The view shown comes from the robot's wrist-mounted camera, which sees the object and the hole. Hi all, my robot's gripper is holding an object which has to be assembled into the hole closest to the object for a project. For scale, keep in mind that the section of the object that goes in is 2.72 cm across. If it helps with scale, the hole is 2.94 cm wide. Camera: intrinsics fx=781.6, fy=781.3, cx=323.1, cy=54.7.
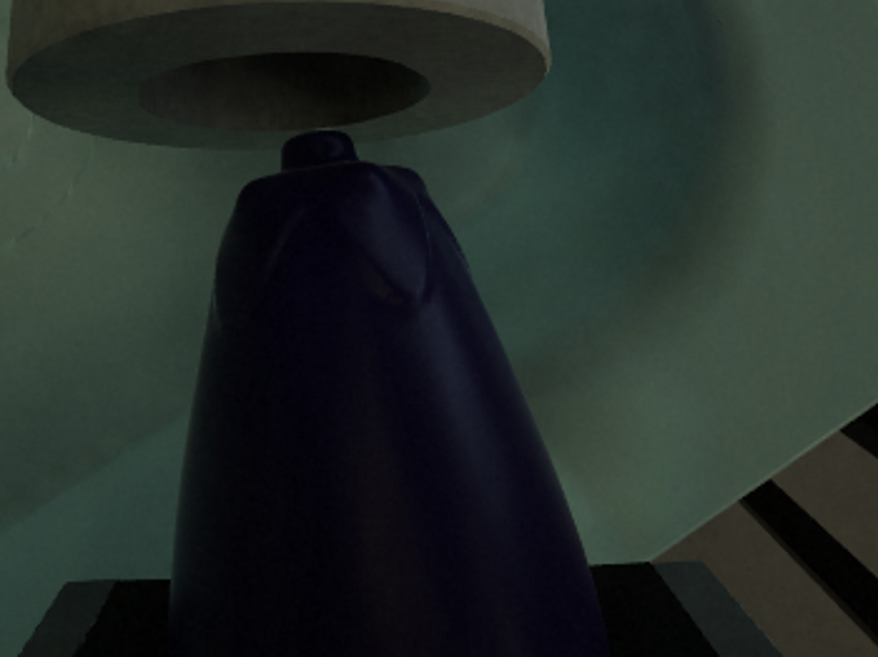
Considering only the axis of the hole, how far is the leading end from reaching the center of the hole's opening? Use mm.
4 mm

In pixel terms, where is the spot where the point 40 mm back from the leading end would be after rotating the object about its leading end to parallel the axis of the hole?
[336, 604]

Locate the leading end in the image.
[314, 132]

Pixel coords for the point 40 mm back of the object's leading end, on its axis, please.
[380, 592]

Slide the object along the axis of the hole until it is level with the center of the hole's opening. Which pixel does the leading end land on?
[313, 95]

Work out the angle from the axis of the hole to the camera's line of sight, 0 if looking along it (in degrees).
75 degrees

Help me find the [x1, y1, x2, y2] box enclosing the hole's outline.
[137, 51, 430, 130]

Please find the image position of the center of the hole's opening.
[284, 98]

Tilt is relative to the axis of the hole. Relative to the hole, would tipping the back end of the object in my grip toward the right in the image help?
No

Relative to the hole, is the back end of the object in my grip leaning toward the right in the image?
Yes

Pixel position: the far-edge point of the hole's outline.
[288, 130]

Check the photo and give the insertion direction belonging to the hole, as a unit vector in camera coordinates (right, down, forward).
[-0.05, -0.95, 0.31]

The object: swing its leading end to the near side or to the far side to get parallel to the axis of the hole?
far side

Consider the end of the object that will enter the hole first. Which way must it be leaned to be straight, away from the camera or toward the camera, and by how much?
Away from the camera, 2°

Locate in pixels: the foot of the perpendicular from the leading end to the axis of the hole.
[285, 135]

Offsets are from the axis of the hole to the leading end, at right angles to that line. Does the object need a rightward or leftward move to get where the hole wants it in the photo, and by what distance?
Leftward, 3 mm

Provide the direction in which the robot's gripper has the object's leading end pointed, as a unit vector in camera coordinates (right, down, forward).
[-0.14, -0.95, 0.27]
